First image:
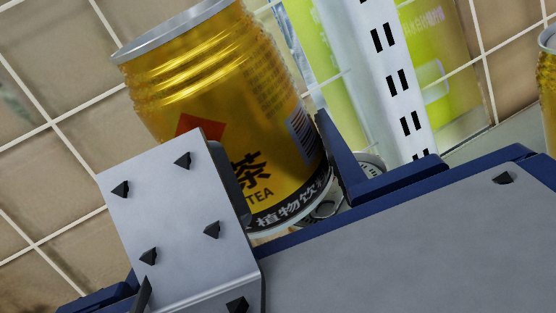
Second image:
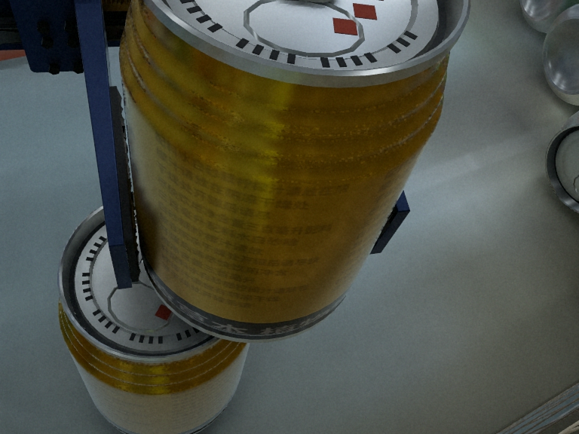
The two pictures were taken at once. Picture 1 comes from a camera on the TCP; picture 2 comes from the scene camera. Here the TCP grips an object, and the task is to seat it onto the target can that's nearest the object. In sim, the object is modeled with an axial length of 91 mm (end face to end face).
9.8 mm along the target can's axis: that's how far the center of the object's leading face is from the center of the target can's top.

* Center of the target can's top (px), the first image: (331, 185)
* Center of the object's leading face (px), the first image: (273, 190)
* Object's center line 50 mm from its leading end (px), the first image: (224, 107)
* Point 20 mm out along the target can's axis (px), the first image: (316, 153)
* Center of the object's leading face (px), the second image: (252, 241)
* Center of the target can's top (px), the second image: (159, 266)
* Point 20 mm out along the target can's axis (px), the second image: (157, 232)
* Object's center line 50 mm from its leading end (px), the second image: (274, 125)
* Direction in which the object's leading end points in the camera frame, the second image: [-0.16, 0.57, 0.81]
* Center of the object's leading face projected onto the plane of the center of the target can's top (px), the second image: (248, 257)
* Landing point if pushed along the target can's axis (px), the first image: (281, 204)
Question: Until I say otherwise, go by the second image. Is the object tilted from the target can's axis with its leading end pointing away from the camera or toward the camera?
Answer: Toward
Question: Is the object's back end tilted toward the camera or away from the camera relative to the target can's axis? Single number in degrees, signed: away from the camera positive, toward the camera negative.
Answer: +2
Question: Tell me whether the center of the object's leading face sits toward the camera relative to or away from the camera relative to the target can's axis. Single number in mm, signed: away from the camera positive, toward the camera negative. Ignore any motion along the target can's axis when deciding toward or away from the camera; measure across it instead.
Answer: +5.0
